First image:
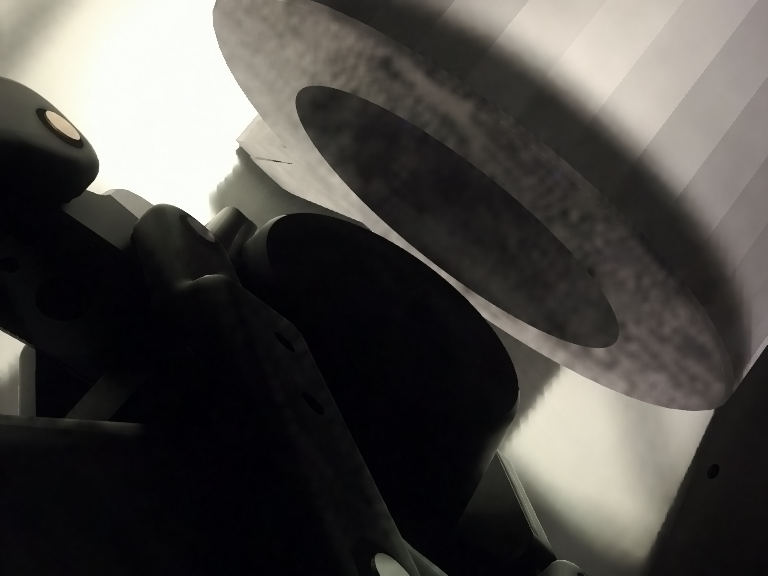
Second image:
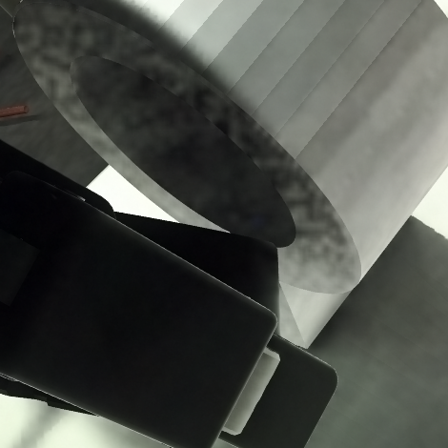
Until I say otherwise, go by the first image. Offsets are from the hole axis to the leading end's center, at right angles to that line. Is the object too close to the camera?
No.
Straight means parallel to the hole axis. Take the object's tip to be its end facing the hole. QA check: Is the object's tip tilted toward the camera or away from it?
The tip is tilted 31.1° toward the camera.
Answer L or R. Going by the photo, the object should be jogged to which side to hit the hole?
L
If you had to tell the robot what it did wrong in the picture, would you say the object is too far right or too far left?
I'd say it's too far right.
